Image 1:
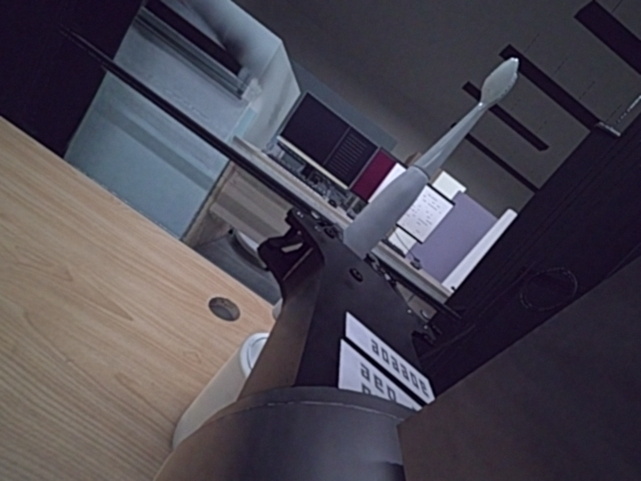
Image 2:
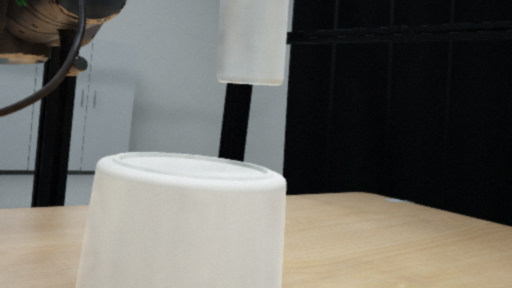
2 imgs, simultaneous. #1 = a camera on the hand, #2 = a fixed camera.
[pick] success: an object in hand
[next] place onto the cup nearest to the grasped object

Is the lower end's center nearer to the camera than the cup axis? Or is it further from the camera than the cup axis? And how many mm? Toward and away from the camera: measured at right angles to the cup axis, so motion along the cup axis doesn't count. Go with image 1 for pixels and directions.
Further, 0.1 mm
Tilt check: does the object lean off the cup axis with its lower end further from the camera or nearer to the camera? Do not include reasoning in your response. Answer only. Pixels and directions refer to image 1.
Nearer
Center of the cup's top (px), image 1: (278, 364)
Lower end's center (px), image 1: (283, 319)
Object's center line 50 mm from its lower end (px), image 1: (327, 273)
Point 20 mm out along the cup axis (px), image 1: (293, 346)
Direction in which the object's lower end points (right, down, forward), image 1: [-0.66, 0.73, 0.16]
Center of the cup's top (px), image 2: (194, 167)
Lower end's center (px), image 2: (249, 83)
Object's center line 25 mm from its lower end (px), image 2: (253, 13)
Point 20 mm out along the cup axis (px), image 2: (200, 110)
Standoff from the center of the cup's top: 31.8 mm
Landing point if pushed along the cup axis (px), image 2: (240, 169)
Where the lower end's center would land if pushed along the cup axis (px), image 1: (261, 349)
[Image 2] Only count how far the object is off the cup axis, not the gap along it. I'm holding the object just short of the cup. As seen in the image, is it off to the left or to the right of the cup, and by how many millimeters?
To the right, 16.3 mm
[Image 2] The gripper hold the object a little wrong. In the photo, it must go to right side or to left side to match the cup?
Left side
